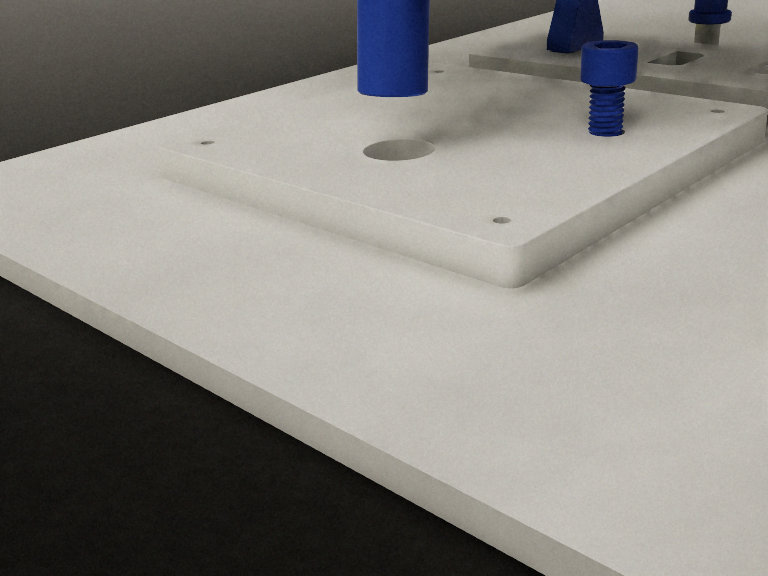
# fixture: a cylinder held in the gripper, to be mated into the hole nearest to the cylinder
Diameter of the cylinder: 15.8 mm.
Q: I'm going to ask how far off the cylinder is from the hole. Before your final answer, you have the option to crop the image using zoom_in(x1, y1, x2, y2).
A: zoom_in(290, 10, 520, 240)
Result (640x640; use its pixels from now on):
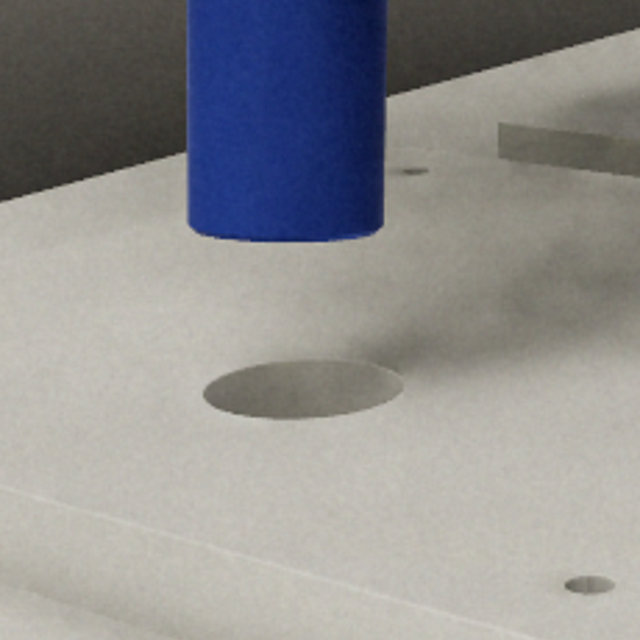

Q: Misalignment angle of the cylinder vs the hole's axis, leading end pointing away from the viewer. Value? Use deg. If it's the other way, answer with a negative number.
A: -6

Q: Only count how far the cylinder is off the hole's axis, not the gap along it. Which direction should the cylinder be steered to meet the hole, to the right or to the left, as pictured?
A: It should be steered to the right.

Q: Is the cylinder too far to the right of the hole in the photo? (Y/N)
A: N

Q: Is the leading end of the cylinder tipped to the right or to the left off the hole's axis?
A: left

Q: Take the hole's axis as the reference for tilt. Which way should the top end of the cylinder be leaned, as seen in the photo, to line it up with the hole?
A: Left

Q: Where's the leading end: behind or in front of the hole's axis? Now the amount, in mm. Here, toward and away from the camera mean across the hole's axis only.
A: in front, 2.0 mm

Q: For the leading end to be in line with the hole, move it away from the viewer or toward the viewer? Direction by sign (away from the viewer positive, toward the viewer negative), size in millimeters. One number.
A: +2.0
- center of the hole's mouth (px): (303, 387)
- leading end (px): (285, 230)
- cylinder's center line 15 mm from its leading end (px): (287, 37)
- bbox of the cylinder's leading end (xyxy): [188, 218, 383, 243]
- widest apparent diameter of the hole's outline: 200 px
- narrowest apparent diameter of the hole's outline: 59 px
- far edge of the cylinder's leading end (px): (284, 218)
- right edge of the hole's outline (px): (403, 382)
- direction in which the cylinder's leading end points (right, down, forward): [-0.01, 0.94, 0.34]
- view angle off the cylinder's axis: 83 deg
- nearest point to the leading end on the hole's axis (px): (295, 224)
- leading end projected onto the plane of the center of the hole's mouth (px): (293, 394)
